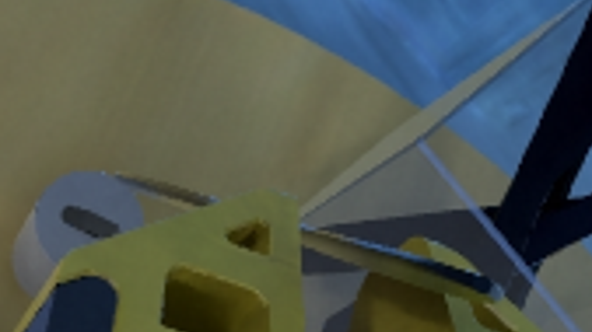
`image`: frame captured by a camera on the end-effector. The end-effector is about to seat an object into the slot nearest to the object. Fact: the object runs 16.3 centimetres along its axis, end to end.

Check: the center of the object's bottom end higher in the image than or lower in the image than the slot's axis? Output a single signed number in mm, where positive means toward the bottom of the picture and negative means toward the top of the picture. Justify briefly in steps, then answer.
Bottom at (132, 183), slot at (91, 223)
Gap along the axis ≈ 18.6 mm
Pushed straight in, it lands at (112, 207)
Its miss has a component of 18.1 px toward the top of the picture
Scale that way ≈ 3.97 px/mm
Offset = 18.1 / 3.97 = 4.6 mm
=> -4.6
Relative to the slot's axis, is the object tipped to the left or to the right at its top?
Left
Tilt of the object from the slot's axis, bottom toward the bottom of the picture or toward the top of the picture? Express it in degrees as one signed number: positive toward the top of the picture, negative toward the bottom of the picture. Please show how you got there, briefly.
Bottom at (132, 183)
50 mm back along its center line: (188, 200)
If it were straight, that would be at (201, 99)
The difference has a component of 95.9 px toward the bottom of the picture
At about 5.18 px/mm, that's 95.9 / 5.18 = 18.5 mm
Its top leans asin(18.5 / 50) = 22° that way, so its bottom points toward the top of the picture
=> 22
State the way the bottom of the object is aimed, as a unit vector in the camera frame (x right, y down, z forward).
[-0.17, -0.15, 0.98]
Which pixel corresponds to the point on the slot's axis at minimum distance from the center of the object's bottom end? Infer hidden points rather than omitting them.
(109, 201)
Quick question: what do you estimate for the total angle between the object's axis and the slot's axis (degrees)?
22°
